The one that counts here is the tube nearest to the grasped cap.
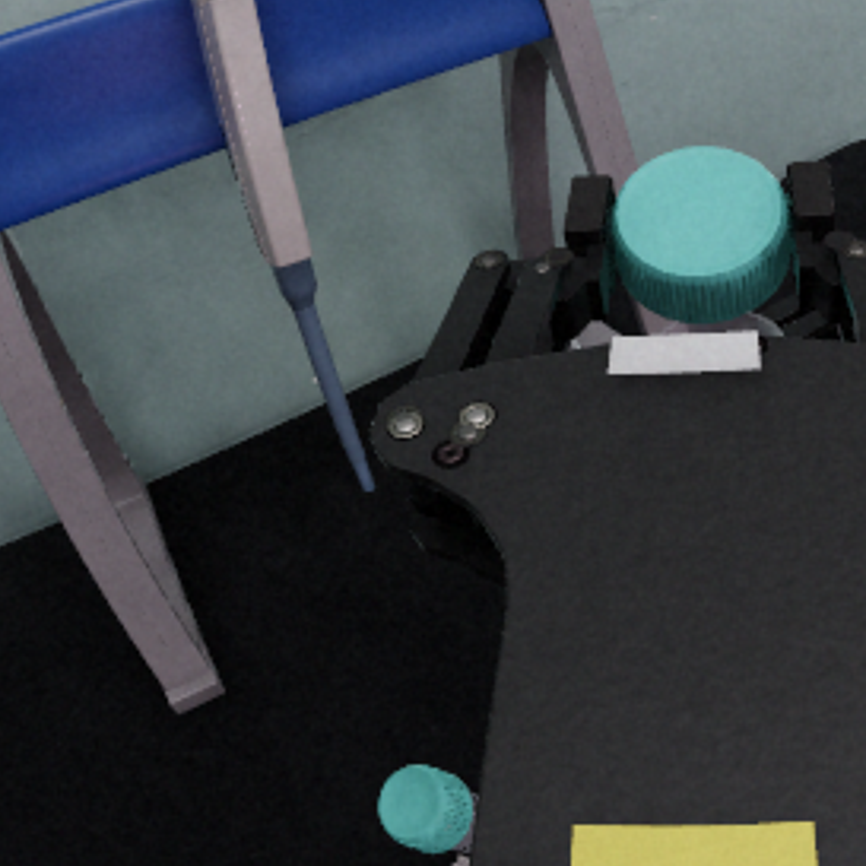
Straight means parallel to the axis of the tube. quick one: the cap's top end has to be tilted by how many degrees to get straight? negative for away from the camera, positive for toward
-24°
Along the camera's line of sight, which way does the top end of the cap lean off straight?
Toward the camera
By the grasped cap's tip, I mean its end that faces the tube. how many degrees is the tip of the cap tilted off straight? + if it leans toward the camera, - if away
-24°
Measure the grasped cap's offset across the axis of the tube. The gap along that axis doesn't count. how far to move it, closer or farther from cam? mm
closer, 5.3 mm
